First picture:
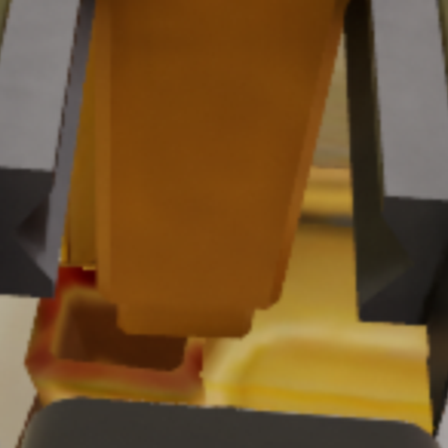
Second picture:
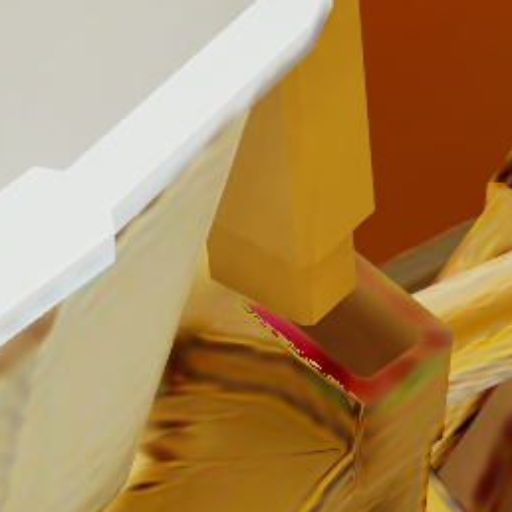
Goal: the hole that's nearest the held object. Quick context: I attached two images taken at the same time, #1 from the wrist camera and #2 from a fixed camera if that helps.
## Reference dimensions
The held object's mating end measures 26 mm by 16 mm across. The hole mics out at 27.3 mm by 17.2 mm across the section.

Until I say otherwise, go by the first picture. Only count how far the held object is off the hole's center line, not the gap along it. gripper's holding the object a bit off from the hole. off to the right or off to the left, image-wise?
to the right

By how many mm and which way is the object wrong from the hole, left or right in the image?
13.5 mm right

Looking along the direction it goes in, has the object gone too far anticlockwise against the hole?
Yes

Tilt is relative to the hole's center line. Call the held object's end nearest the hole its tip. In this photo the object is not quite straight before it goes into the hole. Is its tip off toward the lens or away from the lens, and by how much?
Away from the lens, 2°

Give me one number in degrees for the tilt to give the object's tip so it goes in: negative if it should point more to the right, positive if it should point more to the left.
-8°

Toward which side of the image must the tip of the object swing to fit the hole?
Right

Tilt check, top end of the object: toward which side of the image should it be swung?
Left
